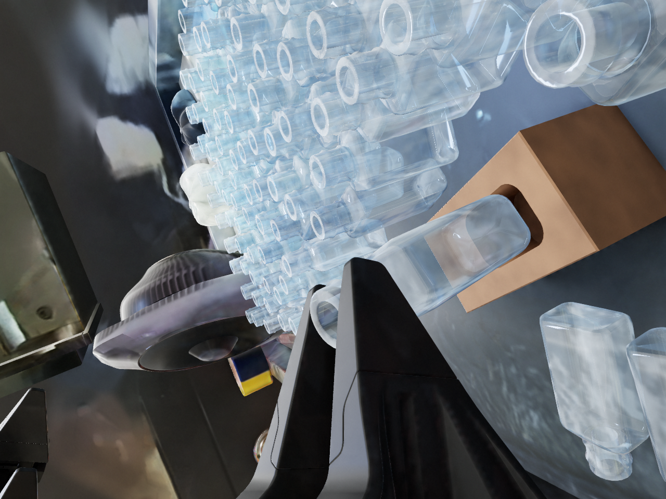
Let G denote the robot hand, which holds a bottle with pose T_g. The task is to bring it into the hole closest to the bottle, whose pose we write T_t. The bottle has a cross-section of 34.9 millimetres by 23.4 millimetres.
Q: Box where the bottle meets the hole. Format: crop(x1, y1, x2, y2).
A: crop(260, 10, 660, 410)
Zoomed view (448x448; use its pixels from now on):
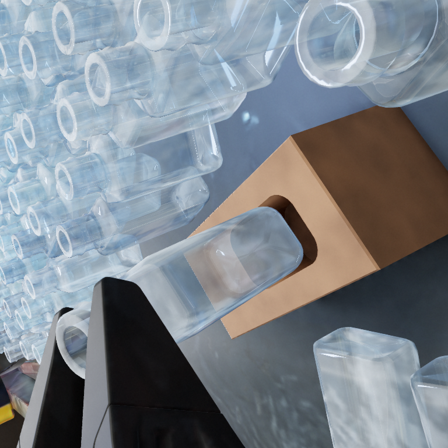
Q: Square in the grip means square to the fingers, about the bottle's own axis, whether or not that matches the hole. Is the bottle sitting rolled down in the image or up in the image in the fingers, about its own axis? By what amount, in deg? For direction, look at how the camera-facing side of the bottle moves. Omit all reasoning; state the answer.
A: 1° up
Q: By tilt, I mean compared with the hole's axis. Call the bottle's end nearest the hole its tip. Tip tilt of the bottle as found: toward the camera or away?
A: As found, the tip is tilted 16° away from the camera.
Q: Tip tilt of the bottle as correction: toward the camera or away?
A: As correction, the tip should be tilted 16° toward the camera.
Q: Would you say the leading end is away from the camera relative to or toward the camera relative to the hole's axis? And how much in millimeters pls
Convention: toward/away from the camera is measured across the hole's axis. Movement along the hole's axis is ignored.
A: 0.4 mm away
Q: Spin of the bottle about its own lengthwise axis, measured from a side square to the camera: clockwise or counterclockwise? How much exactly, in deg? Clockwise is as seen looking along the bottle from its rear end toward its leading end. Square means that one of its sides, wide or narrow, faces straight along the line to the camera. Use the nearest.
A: 2° counterclockwise
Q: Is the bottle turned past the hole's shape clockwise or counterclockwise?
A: clockwise
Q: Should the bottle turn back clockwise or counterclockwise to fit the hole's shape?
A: counterclockwise
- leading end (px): (253, 251)
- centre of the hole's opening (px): (269, 244)
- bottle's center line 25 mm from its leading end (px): (211, 275)
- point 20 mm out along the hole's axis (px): (225, 264)
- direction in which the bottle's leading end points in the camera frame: [0.73, -0.31, 0.61]
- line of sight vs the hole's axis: 49°
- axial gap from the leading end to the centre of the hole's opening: 7.1 mm
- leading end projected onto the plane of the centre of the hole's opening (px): (268, 245)
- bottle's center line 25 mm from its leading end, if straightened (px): (195, 277)
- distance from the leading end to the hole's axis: 0.4 mm
